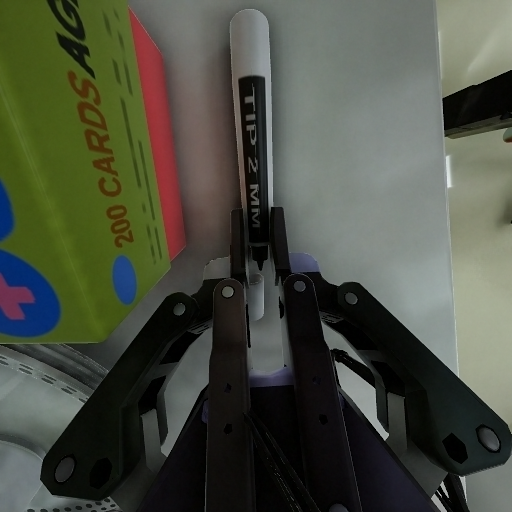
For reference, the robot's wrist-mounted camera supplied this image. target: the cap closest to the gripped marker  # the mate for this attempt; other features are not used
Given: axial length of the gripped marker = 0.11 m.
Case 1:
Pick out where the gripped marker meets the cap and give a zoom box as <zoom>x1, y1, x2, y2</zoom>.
<zoom>200, 210, 300, 310</zoom>
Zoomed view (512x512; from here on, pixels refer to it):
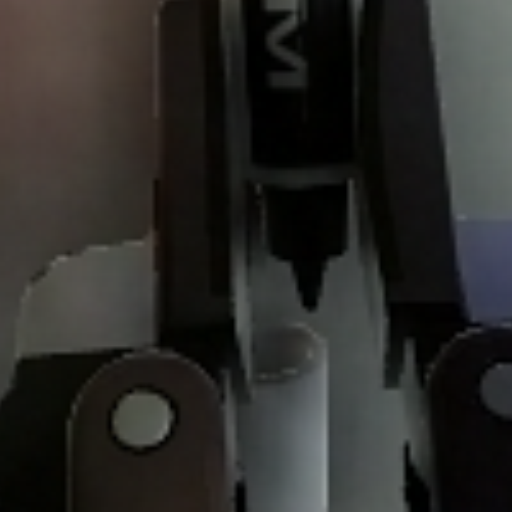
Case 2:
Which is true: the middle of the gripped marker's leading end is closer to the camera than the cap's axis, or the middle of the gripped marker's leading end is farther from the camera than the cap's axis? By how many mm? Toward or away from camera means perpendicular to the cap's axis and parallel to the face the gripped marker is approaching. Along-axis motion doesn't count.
farther, 1.8 mm
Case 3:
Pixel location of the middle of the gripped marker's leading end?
(310, 306)
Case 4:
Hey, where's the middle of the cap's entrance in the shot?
(260, 348)
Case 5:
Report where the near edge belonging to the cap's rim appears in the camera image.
(260, 373)
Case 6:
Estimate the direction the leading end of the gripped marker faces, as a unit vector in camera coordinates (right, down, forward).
[0.05, 0.93, 0.37]
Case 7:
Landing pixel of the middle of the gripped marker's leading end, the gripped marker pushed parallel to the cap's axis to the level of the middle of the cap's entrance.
(311, 339)
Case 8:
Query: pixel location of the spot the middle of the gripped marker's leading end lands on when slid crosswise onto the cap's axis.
(258, 315)
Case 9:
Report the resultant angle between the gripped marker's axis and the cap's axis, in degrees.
1°
